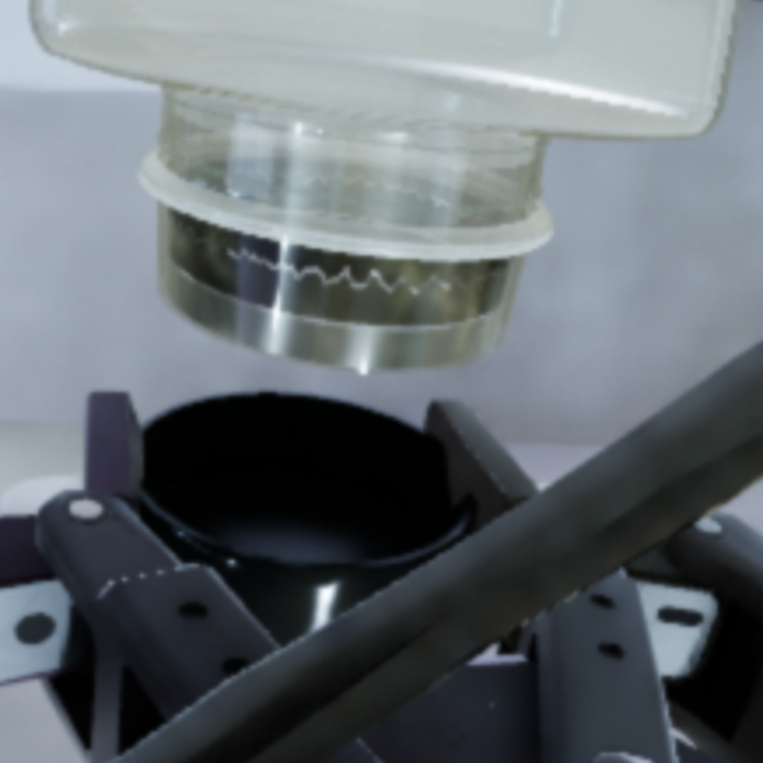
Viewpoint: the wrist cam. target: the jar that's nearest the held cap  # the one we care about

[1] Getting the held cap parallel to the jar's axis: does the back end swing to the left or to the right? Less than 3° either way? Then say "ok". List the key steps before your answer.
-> Leading end at [302, 466]
10 mm back along its center line: [294, 522]
If it were straight, that would be at [293, 521]
The difference has a component of 1.1 px to the right
At about 6.4 px/mm, that's 1.1 / 6.4 = 0.2 mm
Its back end leans asin(0.2 / 10) = 1° that way, so its leading end points to the left
=> ok
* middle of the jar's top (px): [332, 299]
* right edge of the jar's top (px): [504, 326]
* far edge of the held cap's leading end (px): [314, 392]
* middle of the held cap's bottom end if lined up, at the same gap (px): [306, 468]
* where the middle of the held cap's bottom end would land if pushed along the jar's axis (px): [327, 297]
